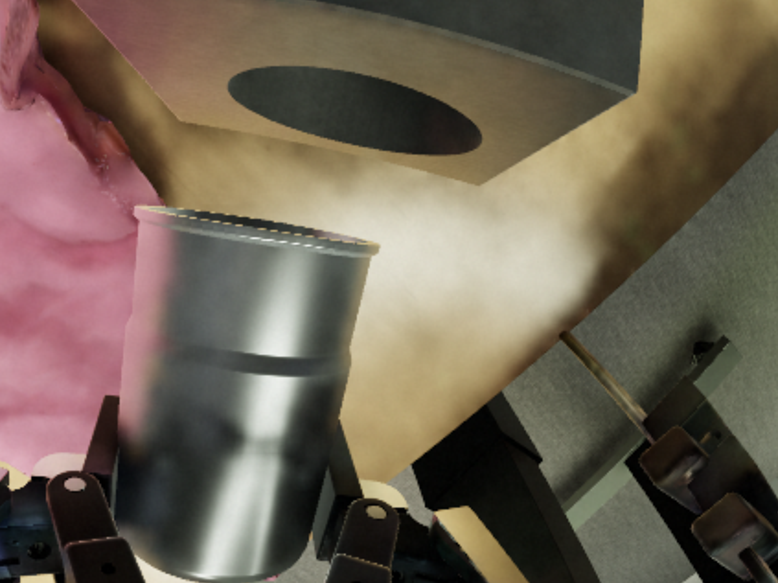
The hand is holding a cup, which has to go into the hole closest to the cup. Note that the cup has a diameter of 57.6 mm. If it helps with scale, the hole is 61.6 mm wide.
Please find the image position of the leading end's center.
[257, 222]

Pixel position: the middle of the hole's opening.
[354, 115]

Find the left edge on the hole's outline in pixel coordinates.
[227, 89]

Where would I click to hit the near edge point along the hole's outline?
[371, 76]

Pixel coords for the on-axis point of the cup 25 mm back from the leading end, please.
[241, 325]

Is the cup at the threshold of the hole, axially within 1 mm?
No

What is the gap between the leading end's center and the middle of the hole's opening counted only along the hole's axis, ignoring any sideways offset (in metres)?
0.0307 m

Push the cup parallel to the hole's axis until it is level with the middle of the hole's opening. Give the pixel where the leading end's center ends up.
[285, 99]

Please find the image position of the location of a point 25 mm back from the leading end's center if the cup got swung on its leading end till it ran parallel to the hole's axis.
[235, 326]

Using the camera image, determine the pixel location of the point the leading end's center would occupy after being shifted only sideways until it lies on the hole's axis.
[327, 238]

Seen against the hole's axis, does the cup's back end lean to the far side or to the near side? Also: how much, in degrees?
Far side, 7°

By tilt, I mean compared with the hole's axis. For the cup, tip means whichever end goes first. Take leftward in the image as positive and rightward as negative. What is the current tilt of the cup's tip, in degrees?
3°

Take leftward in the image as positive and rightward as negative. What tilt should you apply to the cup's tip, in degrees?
-3°
